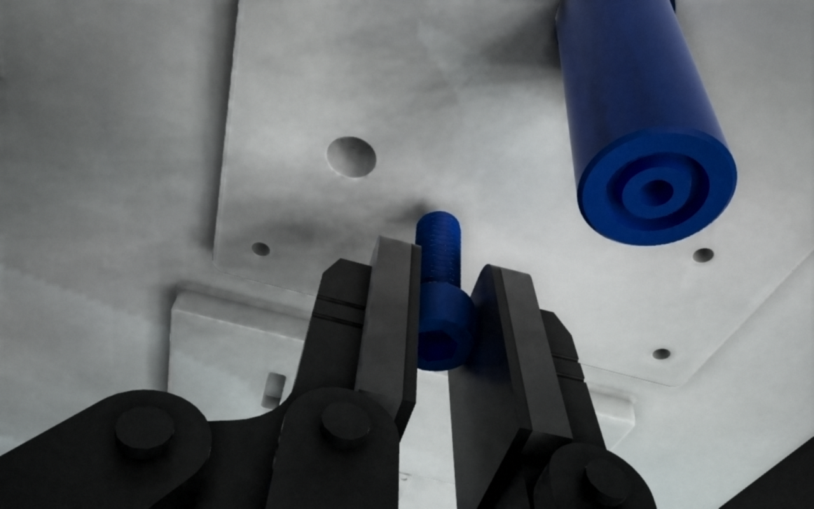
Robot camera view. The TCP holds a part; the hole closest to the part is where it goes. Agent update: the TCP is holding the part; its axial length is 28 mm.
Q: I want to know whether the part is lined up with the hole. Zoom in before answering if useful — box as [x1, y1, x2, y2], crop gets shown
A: [280, 130, 600, 450]
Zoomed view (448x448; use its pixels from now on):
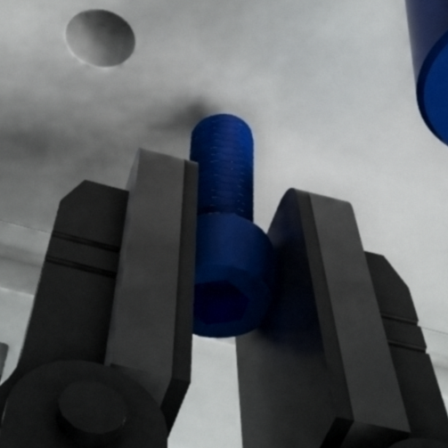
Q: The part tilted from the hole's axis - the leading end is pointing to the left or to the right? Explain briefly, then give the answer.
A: Leading end at (222, 138)
20 mm back along its center line: (218, 249)
If it were straight, that would be at (210, 251)
The difference has a component of 6.6 px to the right
At about 8.59 px/mm, that's 6.6 / 8.59 = 0.8 mm
Its back end leans asin(0.8 / 20) = 2° that way, so its leading end points to the left
Answer: Left
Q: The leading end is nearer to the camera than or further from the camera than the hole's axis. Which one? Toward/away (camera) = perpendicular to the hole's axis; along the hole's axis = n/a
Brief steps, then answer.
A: Leading end at (222, 138), hole at (99, 39)
Gap along the axis ≈ 5.7 mm
Pushed straight in, it lands at (225, 110)
Its miss has a component of 47.2 px further from the camera
Scale that way ≈ 5.95 px/mm
Offset = 47.2 / 5.95 = 7.9 mm
Answer: Further
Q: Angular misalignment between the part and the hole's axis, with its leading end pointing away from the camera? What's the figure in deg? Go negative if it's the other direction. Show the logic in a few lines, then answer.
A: If it were straight, the part would be seen about 42° from end-on
It's seen about 40° from end-on
Its back end leans 42 - 40 = 2° nearer to the camera, so its leading end points further from the camera
Answer: 2
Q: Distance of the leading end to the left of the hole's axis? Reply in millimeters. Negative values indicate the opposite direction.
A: -17.9
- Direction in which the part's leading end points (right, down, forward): [0.06, -0.68, 0.73]
